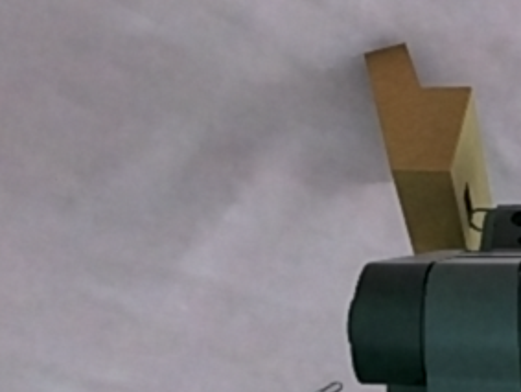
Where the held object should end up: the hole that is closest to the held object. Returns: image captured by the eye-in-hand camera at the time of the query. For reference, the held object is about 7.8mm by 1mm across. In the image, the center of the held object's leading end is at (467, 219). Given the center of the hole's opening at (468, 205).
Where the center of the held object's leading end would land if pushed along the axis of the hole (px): (463, 219)
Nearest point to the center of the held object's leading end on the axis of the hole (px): (472, 205)

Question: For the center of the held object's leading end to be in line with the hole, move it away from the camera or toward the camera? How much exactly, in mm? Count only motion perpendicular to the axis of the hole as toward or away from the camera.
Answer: Unclear from this view: somewhere between 1.0 mm away and 12.0 mm away. I'd look again from closer, or from another side.

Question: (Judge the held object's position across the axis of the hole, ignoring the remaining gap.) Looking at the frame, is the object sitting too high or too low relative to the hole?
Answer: Too low

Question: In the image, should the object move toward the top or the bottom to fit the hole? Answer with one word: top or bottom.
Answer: top

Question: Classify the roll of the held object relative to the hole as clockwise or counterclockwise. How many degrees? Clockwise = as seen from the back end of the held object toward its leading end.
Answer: Unclear from this view: somewhere between 15 degrees clockwise and 14 degrees counterclockwise. A closer look or another angle would help.
